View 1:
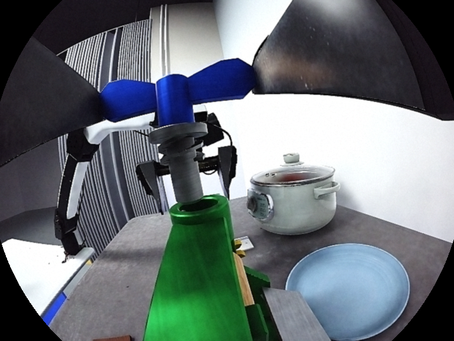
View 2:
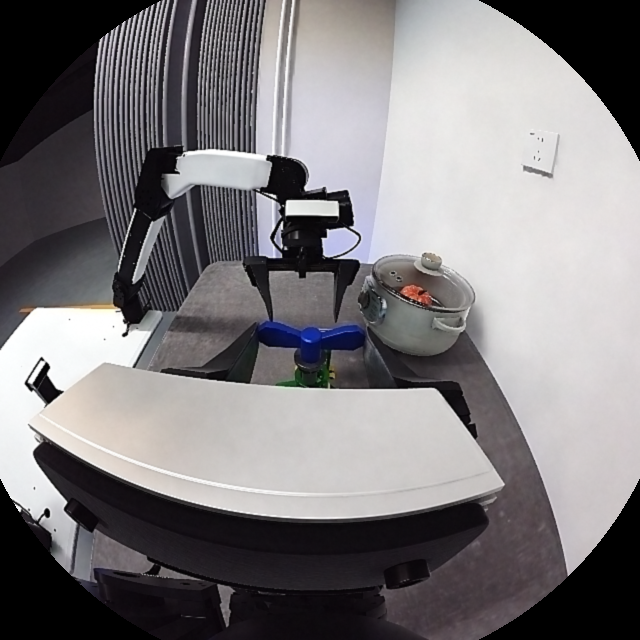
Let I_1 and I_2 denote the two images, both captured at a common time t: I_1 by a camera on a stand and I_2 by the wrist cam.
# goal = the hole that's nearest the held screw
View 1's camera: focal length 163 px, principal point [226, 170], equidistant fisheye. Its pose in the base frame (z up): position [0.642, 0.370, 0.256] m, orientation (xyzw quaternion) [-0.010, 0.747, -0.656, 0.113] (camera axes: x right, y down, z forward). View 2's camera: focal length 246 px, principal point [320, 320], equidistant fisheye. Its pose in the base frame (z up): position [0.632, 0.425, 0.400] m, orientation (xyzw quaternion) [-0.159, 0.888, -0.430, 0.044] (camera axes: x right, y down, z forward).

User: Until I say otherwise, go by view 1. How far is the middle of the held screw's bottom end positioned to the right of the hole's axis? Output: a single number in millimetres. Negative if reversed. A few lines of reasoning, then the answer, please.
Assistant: Leading end at [190, 201], hole at [198, 203]
Gap along the axis ≈ 4.8 mm
Pushed straight in, it lands at [192, 211]
Its miss has a component of 6.8 px to the left
Scale that way ≈ 2.15 px/mm
Offset = 6.8 / 2.15 = 3.2 mm
Answer: -3.2
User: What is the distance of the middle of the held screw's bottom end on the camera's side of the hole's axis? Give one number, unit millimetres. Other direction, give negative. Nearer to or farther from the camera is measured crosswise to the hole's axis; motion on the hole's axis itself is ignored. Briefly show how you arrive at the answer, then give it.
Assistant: View 1: leading end at [190, 201], hole at [198, 203]
View 2: leading end at [309, 380], hole at [312, 373]
Let g be the gap along the axis, d the offset away from view 1's camera, and s the offset to the right in view 1
s ≈ -3.2 mm
In view 1 it looks 1.7 mm out along the axis: 0.96 g + 0.28 d + 0.01 s = 1.7
In view 2 it looks -5.2 mm out along the axis: 0.62 g + 0.78 d + 0.09 s = -5.2
Solving: g = 4.7 mm, d = -10.1 mm
Answer: +10.1
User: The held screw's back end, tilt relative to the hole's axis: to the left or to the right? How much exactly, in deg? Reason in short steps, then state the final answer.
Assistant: Leading end at [190, 201]
50 mm back along its center line: [172, 85]
If it were straight, that would be at [173, 86]
The difference has a component of 0.3 px to the left
At about 2.31 px/mm, that's 0.3 / 2.31 = 0.1 mm
Its back end leans asin(0.1 / 50) = 0° that way
Answer: 0 degrees
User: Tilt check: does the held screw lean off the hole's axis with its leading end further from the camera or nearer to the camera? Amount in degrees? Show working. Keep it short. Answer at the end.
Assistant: Leading end at [190, 201]
50 mm back along its center line: [172, 85]
If it were straight, that would be at [173, 86]
The difference has a component of 0.9 px nearer to the camera
At about 0.95 px/mm, that's 0.9 / 0.95 = 0.9 mm
Its back end leans asin(0.9 / 50) = 1° that way, so its leading end points further from the camera
Answer: 1 degree further
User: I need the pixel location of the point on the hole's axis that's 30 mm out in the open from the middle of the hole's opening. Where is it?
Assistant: [187, 142]
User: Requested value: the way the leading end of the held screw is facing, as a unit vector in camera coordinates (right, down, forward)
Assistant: [0.15, 0.98, 0.13]
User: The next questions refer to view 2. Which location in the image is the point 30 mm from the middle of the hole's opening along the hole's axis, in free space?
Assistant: [313, 349]
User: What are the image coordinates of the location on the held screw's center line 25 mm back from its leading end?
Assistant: [310, 360]
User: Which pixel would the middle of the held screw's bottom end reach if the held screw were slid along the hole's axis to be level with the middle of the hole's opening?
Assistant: [309, 383]
